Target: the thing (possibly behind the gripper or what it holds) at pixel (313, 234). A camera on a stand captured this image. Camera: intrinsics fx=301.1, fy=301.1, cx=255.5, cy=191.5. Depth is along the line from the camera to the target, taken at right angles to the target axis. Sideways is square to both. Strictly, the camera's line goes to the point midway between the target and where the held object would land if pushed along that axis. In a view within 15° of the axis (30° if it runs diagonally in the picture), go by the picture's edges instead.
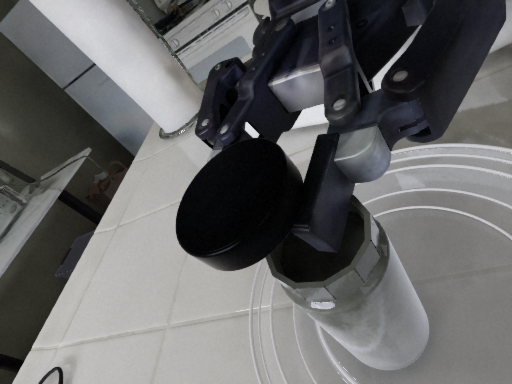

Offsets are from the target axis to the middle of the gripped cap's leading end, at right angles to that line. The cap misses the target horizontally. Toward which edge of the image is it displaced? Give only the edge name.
left
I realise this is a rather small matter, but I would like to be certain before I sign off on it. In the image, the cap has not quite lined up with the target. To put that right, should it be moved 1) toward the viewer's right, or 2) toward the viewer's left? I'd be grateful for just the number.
1
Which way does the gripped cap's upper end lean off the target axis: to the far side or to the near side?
Near side
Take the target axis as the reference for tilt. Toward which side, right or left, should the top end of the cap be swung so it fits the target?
right
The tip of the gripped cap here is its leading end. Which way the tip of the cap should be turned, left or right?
It should be turned to the left.
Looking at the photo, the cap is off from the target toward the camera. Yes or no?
No
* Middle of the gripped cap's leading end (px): [246, 209]
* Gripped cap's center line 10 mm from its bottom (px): [228, 193]
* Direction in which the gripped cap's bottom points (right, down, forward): [0.57, 0.54, 0.62]
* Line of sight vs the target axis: 41°
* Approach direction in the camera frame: [0.53, 0.61, 0.59]
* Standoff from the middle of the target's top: 17 mm
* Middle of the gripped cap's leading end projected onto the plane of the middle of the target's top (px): [270, 234]
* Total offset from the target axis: 18 mm
